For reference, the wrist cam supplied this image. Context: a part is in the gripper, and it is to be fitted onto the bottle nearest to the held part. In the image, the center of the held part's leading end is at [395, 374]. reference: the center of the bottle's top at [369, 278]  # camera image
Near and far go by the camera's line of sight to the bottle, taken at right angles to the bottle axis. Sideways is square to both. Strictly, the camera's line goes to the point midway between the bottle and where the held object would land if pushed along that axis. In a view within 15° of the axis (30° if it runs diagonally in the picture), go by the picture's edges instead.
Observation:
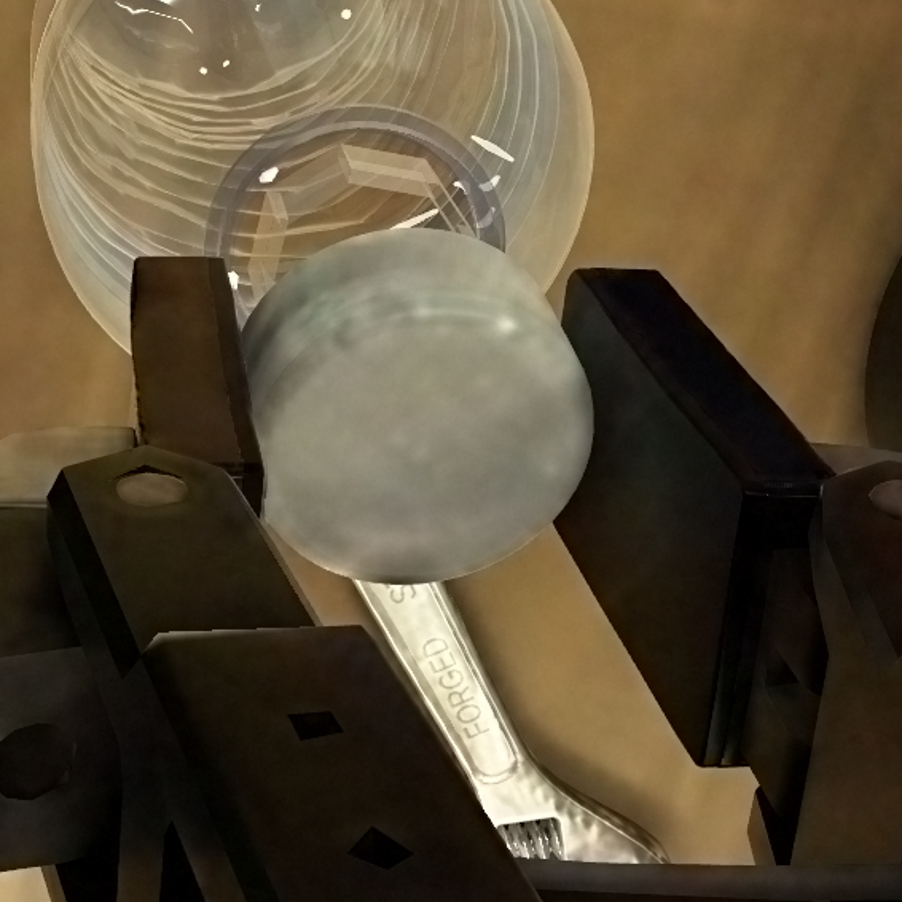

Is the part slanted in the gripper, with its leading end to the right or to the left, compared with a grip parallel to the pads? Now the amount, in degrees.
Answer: Left, 1°
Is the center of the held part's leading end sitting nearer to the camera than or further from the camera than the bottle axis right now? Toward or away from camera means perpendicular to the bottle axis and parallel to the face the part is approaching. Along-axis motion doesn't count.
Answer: Nearer
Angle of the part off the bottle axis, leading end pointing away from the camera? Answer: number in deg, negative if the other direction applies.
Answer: -11
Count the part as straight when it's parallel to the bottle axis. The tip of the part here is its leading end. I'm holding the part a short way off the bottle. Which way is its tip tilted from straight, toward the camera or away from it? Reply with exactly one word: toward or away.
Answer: toward
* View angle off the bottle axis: 22°
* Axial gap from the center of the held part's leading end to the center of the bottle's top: 32 mm
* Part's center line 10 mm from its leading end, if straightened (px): [415, 427]
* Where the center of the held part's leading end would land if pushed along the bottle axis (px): [344, 237]
